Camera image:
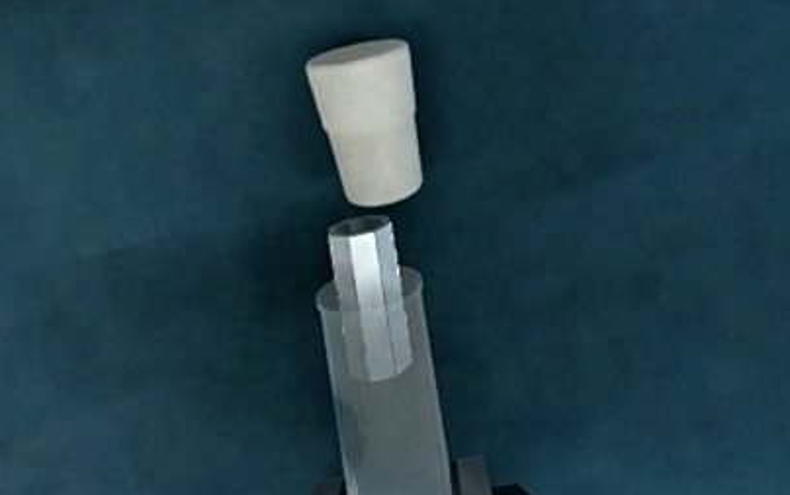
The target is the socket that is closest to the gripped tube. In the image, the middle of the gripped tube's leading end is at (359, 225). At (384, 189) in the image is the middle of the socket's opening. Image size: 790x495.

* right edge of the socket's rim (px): (418, 181)
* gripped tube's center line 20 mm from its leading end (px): (376, 337)
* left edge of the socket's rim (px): (351, 198)
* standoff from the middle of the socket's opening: 4.6 mm
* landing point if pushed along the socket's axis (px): (354, 201)

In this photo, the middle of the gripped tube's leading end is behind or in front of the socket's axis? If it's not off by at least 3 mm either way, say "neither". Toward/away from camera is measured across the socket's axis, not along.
neither

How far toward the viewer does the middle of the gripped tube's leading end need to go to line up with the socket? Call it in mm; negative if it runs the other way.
-2.2

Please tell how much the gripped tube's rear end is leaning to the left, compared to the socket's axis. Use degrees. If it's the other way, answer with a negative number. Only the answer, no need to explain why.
+3

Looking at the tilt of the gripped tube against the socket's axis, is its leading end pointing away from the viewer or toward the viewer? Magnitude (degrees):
8° away

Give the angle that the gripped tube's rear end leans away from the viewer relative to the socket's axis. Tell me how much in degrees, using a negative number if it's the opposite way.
-8
